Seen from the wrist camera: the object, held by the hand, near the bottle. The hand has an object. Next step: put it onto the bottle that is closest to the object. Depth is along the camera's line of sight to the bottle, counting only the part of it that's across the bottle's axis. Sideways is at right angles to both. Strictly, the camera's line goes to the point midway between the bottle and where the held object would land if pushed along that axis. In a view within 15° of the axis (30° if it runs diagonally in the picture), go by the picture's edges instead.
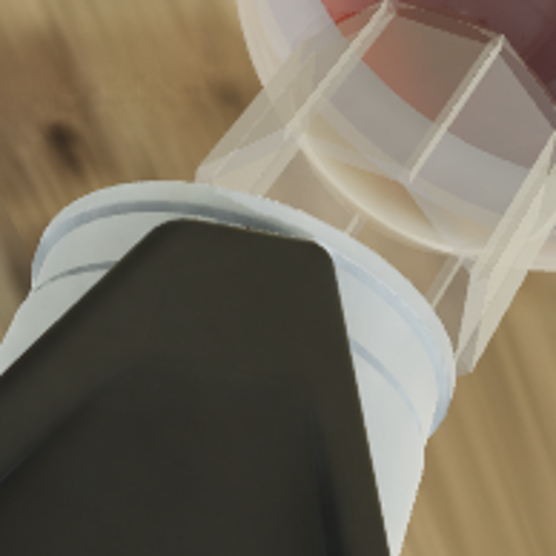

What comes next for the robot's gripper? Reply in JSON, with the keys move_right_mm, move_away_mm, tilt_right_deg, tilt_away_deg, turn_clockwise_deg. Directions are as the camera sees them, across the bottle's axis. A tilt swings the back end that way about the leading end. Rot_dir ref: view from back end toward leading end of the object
{"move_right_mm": 3.1, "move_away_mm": 0.8, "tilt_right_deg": -13, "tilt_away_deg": -9, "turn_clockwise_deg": 0}
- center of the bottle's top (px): (330, 270)
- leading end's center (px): (243, 320)
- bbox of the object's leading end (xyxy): [40, 177, 456, 445]
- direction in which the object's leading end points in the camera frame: [0.32, -0.73, 0.61]
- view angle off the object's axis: 58°
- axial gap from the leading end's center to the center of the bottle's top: 10 mm
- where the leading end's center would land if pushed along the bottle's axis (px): (302, 240)
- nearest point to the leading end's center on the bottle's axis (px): (273, 351)
